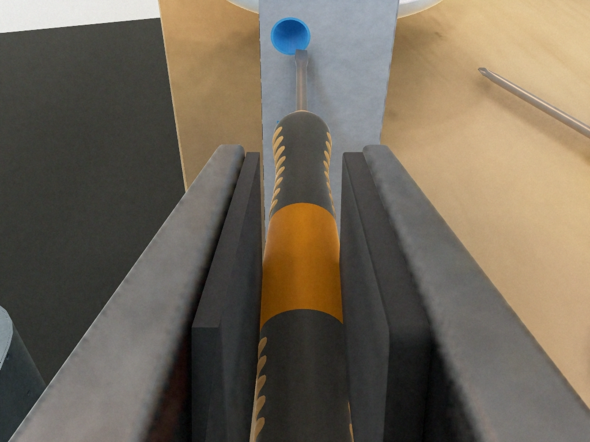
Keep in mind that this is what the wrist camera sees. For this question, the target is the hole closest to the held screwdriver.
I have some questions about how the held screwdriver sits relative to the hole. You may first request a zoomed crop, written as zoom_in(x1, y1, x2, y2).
zoom_in(230, 0, 370, 140)
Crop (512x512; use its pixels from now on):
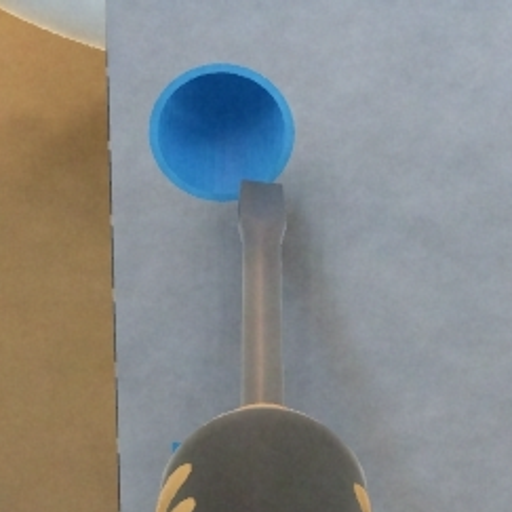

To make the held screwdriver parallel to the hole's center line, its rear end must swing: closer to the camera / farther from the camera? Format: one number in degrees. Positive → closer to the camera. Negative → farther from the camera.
-0.9

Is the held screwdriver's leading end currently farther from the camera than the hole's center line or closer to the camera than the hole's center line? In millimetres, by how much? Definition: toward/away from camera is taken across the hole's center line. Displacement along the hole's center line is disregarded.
2.5 mm farther

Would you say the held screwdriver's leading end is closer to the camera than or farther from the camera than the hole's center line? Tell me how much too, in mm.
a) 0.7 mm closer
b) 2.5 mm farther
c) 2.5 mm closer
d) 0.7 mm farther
b

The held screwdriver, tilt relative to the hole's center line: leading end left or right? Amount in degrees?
0.5 deg left
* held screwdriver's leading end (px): (261, 186)
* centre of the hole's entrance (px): (221, 134)
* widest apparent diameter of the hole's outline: 128 px
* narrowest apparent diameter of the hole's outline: 120 px
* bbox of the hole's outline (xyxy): [157, 72, 285, 193]
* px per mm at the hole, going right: 13.2
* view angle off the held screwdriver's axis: 25.9 deg
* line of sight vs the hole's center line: 25.6 deg
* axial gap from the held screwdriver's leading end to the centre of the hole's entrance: 3.3 mm
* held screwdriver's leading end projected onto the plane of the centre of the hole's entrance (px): (261, 166)
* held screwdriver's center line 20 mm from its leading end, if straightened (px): (260, 322)
